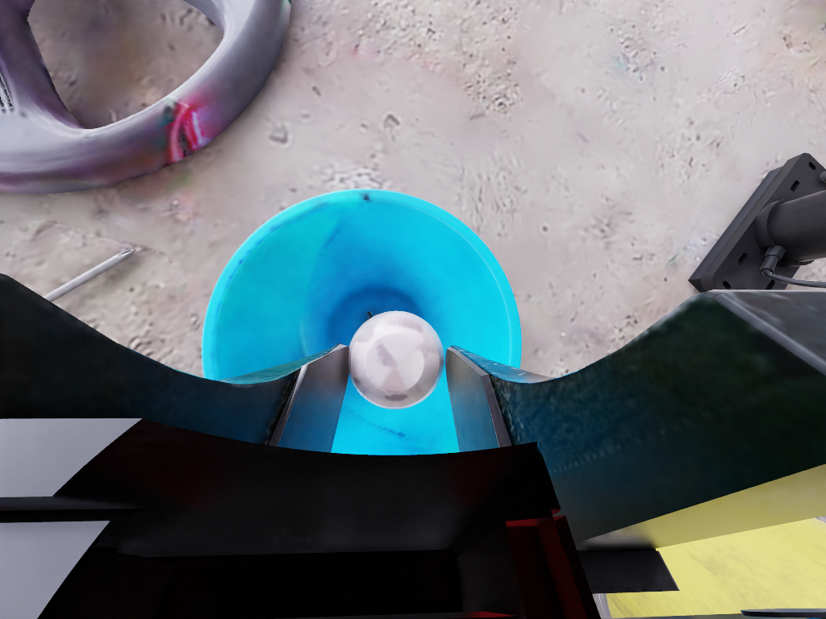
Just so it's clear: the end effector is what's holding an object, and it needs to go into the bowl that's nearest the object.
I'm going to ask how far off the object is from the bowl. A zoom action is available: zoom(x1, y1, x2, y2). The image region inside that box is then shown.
zoom(60, 139, 540, 619)
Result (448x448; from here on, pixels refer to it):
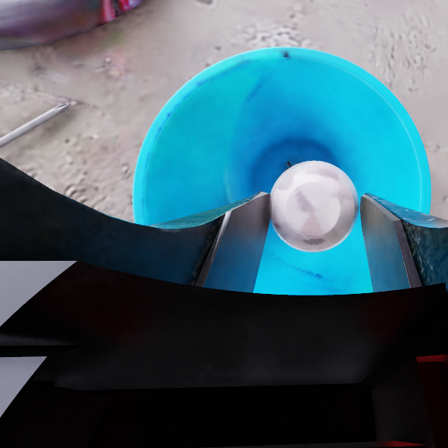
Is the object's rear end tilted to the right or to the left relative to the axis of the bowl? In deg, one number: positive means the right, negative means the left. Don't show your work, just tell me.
-4
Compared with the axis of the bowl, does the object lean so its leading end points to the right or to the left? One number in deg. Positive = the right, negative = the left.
4
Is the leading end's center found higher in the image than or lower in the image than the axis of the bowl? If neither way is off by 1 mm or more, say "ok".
lower
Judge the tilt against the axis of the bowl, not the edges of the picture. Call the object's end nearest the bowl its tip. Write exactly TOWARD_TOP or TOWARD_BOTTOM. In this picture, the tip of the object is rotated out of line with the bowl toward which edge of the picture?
TOWARD_BOTTOM
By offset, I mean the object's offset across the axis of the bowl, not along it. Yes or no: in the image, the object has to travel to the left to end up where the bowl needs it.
Yes
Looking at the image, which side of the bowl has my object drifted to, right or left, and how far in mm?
Right, 12.5 mm
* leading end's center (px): (314, 205)
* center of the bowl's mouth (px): (292, 187)
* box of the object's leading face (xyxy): [268, 160, 358, 252]
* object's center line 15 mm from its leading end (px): (313, 207)
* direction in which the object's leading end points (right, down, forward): [-0.04, 0.12, 0.99]
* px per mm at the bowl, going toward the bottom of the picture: 1.6
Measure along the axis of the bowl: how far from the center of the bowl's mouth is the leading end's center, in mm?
Hard to tell when looking along the axis: about 5 to 22 mm. A side view would settle it.
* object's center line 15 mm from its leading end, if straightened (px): (315, 208)
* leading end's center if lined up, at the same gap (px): (291, 188)
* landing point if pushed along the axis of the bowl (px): (313, 203)
